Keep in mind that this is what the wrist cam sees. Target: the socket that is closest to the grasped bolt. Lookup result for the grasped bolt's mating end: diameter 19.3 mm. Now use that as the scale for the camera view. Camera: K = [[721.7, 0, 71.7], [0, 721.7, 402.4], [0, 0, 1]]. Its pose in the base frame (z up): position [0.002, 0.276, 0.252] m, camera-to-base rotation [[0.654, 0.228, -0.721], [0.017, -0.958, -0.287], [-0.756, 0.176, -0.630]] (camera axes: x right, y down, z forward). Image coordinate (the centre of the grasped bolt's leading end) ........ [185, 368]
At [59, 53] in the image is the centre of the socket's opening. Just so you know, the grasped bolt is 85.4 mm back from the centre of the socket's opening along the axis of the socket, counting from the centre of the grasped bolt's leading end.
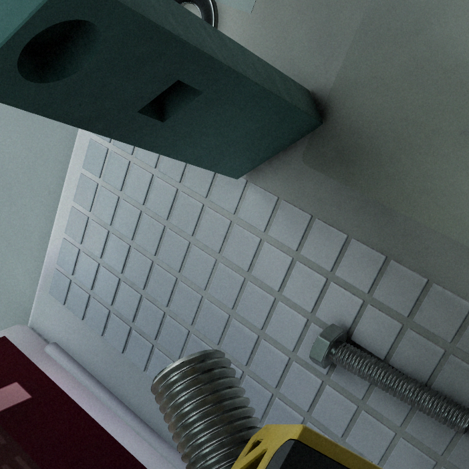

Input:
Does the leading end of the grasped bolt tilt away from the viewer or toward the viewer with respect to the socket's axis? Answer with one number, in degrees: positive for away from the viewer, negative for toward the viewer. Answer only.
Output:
10

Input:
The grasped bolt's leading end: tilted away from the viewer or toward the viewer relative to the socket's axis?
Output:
away

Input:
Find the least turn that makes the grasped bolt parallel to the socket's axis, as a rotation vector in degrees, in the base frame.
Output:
[4, 3, -9]

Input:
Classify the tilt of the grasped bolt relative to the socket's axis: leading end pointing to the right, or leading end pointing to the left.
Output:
left

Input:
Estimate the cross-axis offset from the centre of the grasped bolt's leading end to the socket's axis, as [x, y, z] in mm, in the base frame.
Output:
[-0.5, -0.3, 0.1]

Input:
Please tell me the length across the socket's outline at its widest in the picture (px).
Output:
91

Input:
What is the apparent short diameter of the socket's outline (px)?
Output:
53

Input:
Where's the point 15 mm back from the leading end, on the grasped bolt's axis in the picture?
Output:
[212, 425]

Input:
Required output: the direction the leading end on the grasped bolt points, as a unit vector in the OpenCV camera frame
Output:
[-0.35, -0.88, 0.32]

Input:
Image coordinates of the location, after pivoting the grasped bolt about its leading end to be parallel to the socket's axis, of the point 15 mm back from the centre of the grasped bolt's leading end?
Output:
[209, 428]

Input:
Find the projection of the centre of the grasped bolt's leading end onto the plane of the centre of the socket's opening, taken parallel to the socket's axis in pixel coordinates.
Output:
[61, 51]
